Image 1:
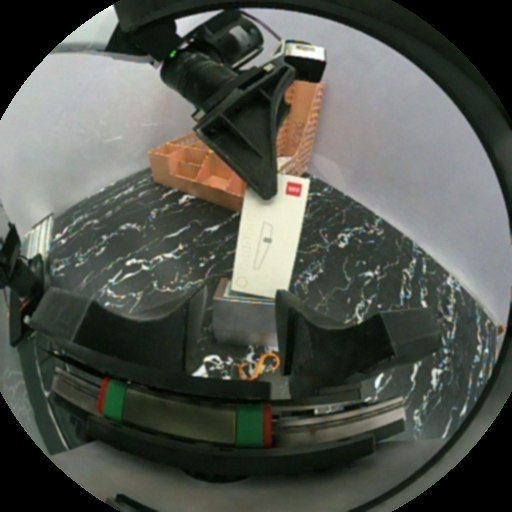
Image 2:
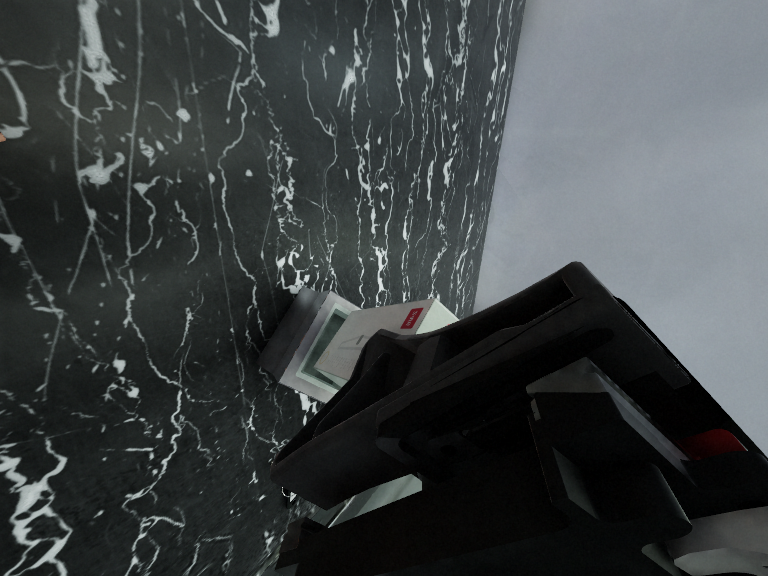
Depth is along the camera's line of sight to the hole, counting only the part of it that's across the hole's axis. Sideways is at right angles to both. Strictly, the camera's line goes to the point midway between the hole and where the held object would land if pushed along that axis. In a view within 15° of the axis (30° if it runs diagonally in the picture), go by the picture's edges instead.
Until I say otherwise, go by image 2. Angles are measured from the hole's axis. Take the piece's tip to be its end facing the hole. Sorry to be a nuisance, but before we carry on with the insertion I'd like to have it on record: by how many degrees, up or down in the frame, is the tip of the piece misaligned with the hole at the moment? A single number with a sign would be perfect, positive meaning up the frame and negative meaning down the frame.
-3°
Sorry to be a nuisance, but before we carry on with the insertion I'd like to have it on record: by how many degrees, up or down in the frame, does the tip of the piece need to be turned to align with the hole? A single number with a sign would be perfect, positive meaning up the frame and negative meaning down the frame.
+3°
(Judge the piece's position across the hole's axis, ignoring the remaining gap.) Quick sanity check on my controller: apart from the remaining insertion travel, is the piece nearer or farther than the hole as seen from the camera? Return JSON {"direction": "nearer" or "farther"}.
{"direction": "farther"}
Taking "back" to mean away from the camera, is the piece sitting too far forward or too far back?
too far back
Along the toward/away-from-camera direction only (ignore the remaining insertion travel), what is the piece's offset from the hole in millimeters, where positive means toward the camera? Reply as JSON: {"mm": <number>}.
{"mm": -6.9}
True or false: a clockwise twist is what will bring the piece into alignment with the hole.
False
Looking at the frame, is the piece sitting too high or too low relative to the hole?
Too high
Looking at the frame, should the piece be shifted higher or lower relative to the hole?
Lower
